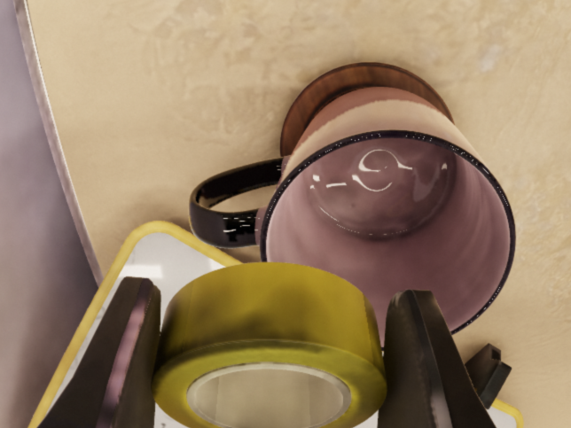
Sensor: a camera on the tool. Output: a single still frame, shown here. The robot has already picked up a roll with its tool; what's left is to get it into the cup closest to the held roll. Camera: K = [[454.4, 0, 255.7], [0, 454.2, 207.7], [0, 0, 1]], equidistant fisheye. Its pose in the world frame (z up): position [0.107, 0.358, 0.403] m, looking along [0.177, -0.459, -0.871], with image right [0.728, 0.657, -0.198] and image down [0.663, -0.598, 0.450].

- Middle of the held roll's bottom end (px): (269, 333)
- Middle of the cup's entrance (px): (389, 257)
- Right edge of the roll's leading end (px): (375, 328)
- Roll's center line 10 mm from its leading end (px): (269, 372)
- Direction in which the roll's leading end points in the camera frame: [0.03, -0.64, 0.77]
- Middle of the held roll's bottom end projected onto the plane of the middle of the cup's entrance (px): (300, 213)
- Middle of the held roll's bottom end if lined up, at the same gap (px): (398, 388)
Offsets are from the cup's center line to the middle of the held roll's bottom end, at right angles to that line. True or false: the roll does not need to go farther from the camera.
False
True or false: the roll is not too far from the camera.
True
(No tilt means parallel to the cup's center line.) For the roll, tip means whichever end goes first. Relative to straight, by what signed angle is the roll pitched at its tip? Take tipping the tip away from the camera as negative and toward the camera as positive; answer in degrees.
+13°
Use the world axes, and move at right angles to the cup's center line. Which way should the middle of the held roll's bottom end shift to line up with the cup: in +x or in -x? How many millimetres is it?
+x, 32.6 mm
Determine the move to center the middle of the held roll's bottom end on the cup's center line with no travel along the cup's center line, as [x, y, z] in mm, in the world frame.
[32.6, 10.8, 0.0]
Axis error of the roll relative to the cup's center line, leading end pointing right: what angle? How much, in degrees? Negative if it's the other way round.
-9
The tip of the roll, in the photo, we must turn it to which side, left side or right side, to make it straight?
right
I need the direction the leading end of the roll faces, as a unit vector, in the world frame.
[-0.26, 0.05, -0.96]
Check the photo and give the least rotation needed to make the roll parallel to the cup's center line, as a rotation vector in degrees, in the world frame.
[-3, -15, 0]
